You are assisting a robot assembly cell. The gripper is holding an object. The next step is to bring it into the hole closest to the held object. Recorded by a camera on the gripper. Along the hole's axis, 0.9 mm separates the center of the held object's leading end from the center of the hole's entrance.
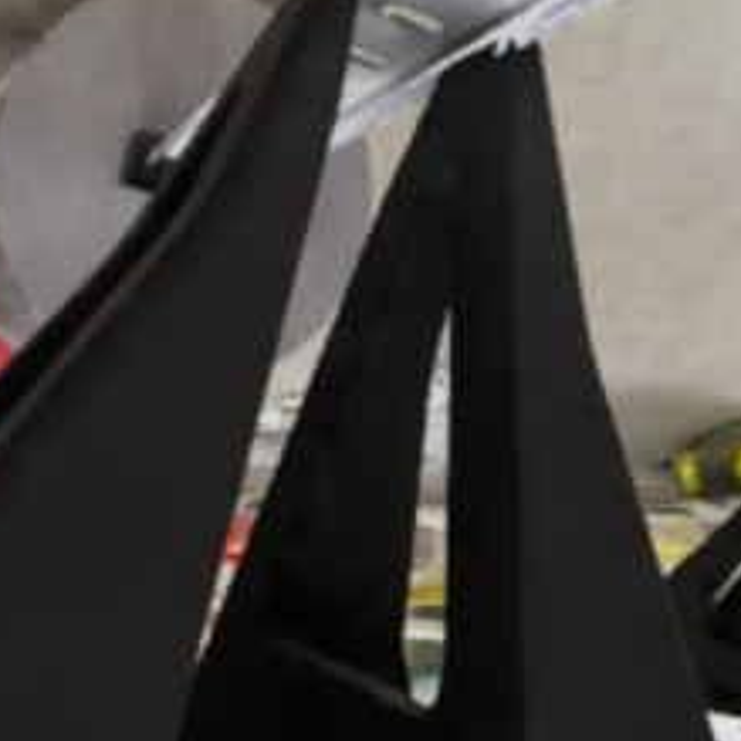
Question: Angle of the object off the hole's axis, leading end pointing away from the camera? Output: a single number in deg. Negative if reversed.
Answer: 2
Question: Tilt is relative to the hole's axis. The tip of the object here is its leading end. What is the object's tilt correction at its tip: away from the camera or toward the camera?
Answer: The tip needs 2° toward the camera.
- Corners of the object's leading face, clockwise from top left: (152,147), (242,182), (236,202), (145,167)
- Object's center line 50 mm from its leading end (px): (306,97)
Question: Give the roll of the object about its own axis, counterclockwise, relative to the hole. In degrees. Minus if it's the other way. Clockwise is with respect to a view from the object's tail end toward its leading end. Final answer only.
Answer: -4
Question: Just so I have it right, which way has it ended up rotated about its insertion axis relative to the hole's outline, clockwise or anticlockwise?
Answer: Clockwise
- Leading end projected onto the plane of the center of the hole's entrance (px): (192,175)
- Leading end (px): (194,175)
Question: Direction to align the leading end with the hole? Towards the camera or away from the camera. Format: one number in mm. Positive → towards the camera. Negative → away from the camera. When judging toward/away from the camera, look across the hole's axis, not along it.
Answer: 0.1
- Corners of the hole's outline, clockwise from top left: (139,132), (256,171), (244,220), (125,182)
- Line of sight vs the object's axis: 19 degrees
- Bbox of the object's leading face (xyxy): [145, 147, 242, 202]
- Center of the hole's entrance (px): (192,176)
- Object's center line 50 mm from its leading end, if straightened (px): (330,130)
